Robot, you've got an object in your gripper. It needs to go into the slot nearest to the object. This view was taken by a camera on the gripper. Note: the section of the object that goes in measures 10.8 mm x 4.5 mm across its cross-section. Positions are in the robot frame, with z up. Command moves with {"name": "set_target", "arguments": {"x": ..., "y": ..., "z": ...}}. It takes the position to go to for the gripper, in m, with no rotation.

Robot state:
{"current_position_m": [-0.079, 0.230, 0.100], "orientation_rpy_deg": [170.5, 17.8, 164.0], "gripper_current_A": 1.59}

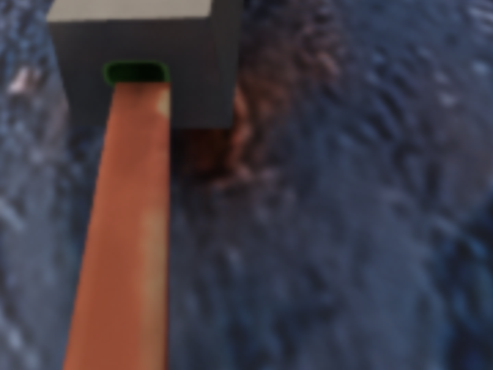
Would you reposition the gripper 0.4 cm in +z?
{"name": "set_target", "arguments": {"x": -0.079, "y": 0.230, "z": 0.104}}
